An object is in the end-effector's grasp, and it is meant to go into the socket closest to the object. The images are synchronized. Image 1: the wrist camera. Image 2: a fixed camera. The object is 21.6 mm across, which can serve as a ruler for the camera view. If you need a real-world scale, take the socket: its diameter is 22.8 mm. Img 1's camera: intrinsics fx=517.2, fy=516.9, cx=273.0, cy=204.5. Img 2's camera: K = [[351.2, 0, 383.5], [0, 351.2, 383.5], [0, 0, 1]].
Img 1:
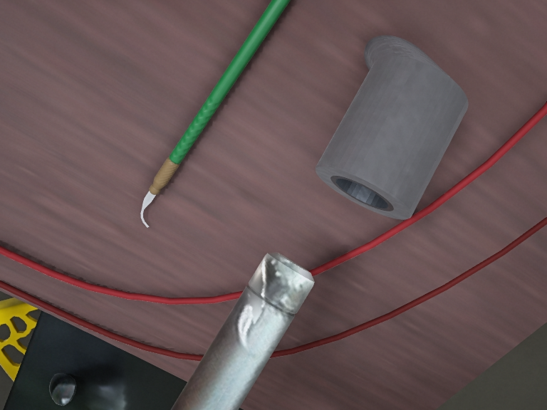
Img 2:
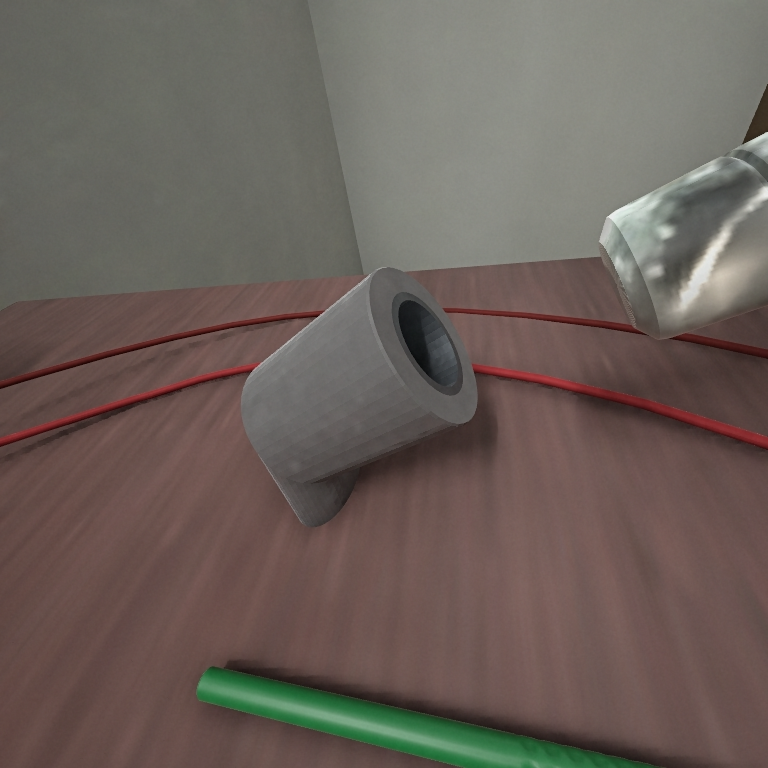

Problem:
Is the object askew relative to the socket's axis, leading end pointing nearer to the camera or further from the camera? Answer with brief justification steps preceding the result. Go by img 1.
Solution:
If it were straight, the object would be seen about 87° from end-on
It's seen about 92° from end-on
Its back end leans 92 - 87 = 5° further from the camera, so its leading end points nearer to the camera
Final answer: Nearer

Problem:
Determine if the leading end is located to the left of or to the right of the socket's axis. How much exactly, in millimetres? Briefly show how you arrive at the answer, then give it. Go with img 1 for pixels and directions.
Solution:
Leading end at [293, 262], socket at [361, 193]
Gap along the axis ≈ 36.3 mm
Pushed straight in, it lands at [338, 181]
Its miss has a component of 26.2 px to the left
Scale that way ≈ 2.57 px/mm
Offset = 26.2 / 2.57 = 10.2 mm
Final answer: Left, 10.2 mm

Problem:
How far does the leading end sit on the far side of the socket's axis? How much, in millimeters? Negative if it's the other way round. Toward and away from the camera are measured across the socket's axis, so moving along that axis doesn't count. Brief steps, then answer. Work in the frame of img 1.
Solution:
Img 1: leading end at [293, 262], socket at [361, 193]
Img 2: leading end at [616, 285], socket at [430, 342]
Let g be the gap along the axis, d the offset away from img 1's camera, and s the offset to the right in img 1
s ≈ -10.2 mm
In img 1 it looks 35.1 mm out along the axis: 0.97 g + 0.23 d + 0.01 s = 35.1
In img 2 it looks 7.4 mm across the axis (down is positive): 0.65 d - 0.76 s = 7.4
Solving: g = 36.4 mm, d = -0.5 mm
Final answer: -0.5

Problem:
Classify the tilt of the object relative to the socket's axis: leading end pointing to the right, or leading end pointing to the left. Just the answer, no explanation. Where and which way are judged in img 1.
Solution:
Right
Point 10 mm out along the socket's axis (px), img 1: [349, 215]
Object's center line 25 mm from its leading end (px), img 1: [259, 318]
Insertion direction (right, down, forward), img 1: [0.49, -0.86, 0.13]
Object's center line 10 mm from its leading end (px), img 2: [692, 253]
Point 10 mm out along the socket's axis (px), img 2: [466, 321]
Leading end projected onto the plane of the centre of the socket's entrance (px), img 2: [435, 378]
